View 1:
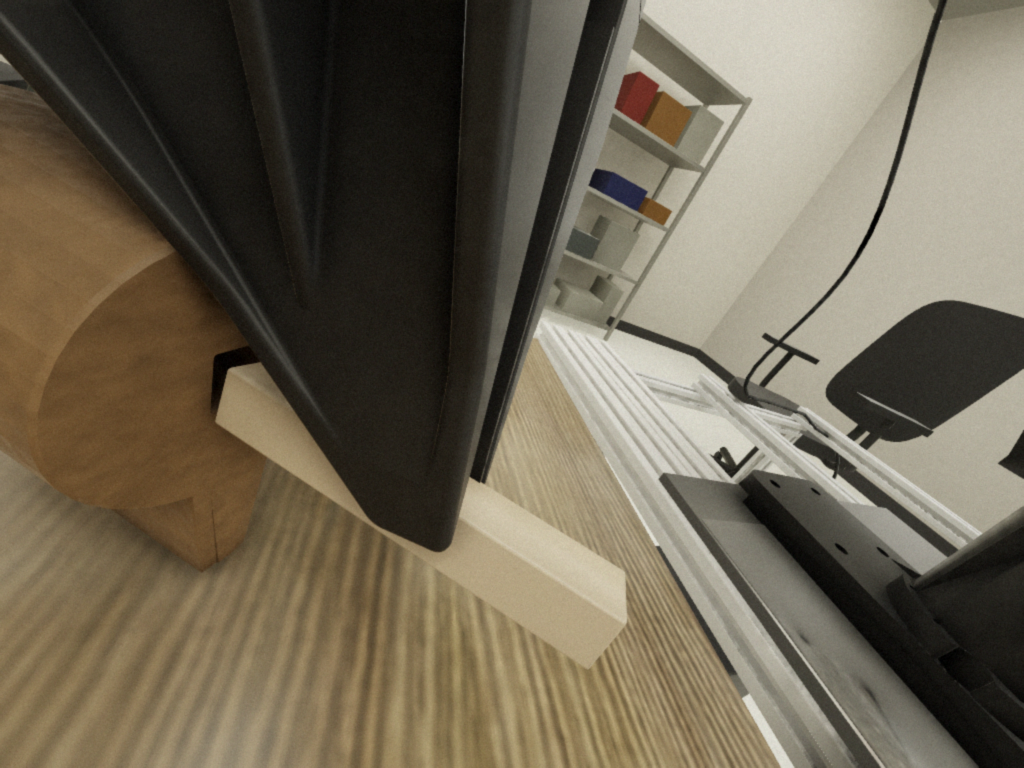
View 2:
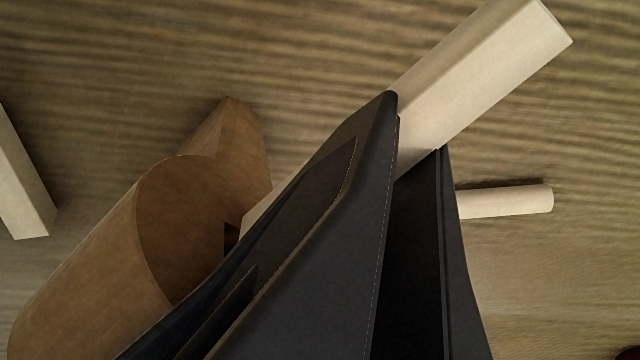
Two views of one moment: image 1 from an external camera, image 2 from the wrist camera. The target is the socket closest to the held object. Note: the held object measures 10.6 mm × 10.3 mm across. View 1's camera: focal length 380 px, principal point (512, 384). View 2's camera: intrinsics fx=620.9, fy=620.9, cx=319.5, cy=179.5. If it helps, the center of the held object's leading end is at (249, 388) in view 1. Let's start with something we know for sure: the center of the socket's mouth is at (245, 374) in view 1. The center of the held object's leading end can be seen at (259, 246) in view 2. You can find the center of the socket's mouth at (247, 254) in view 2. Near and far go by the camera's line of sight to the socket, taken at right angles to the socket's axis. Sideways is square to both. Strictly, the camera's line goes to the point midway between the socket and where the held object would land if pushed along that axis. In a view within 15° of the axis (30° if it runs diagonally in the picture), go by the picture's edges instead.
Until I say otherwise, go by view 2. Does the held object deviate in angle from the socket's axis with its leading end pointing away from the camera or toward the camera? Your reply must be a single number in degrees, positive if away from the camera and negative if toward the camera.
-1

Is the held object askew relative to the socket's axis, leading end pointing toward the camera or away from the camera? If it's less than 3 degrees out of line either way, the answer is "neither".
neither

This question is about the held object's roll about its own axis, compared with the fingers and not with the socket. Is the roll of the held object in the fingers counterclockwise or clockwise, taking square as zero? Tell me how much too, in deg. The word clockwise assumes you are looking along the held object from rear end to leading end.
clockwise, 1 degree

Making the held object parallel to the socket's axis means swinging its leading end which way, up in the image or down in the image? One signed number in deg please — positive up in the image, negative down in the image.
-1

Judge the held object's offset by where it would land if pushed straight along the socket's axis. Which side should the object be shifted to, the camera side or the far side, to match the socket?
The camera side, 1.5 mm.

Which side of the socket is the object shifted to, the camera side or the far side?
The far side, 1.5 mm.

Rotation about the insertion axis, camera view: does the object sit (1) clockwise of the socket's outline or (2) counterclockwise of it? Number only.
1

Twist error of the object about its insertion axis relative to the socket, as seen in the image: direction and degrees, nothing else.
clockwise 8°
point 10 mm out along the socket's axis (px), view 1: (292, 403)
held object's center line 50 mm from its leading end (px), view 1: (503, 551)
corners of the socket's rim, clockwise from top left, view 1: (213, 355), (279, 337), (271, 390), (210, 415)
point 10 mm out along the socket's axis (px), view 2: (279, 226)
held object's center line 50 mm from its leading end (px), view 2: (452, 84)
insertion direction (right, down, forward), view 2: [-0.67, 0.59, 0.44]
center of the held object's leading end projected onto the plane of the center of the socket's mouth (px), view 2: (251, 252)
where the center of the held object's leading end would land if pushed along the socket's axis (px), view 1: (239, 382)

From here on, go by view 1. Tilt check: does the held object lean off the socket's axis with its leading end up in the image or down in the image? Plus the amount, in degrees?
up, 1 degree
